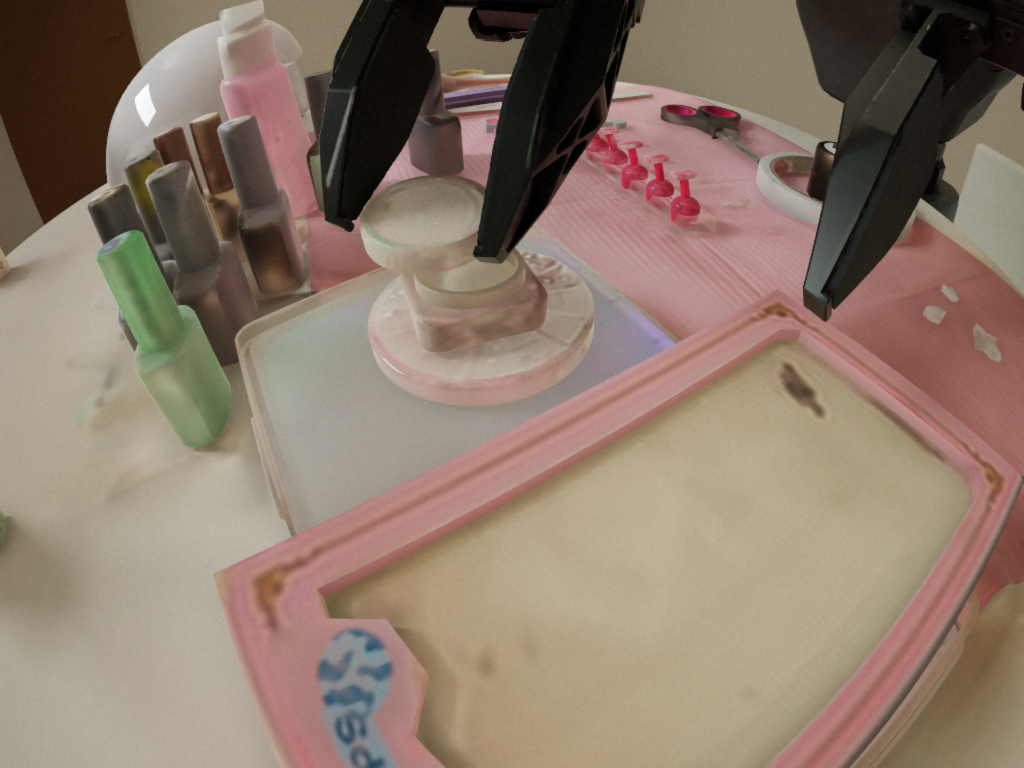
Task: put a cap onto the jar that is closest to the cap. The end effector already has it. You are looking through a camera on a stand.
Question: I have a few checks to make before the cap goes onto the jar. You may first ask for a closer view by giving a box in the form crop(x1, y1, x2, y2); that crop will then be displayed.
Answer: crop(310, 120, 610, 420)
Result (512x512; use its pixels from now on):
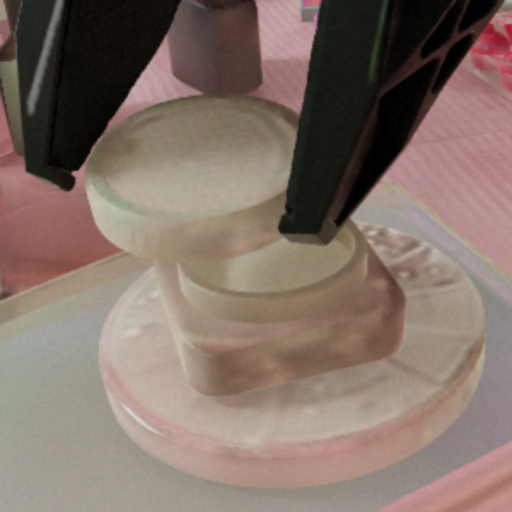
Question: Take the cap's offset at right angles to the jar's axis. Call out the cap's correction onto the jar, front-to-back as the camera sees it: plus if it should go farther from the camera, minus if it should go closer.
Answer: -3.1 mm
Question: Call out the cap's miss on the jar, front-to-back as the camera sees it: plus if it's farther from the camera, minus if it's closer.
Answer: +3.1 mm
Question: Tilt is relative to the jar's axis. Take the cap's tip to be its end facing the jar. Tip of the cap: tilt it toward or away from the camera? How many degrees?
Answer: Toward, 10°
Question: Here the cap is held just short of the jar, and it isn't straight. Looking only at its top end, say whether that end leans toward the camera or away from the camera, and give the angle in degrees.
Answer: Toward the camera, 10°
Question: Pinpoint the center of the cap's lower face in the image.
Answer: (206, 189)
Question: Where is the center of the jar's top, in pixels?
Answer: (270, 247)
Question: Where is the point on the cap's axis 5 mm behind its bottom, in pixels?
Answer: (201, 159)
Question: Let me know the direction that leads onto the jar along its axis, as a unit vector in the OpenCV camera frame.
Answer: [0.05, 0.72, 0.70]
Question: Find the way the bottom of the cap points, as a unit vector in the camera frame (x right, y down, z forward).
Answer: [0.01, 0.58, 0.81]
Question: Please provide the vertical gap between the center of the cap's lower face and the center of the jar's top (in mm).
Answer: 8.7 mm
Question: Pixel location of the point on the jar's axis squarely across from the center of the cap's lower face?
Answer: (264, 192)
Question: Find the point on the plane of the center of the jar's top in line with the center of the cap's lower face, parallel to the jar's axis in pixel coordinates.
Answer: (214, 243)
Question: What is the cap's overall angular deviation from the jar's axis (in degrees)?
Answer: 10°
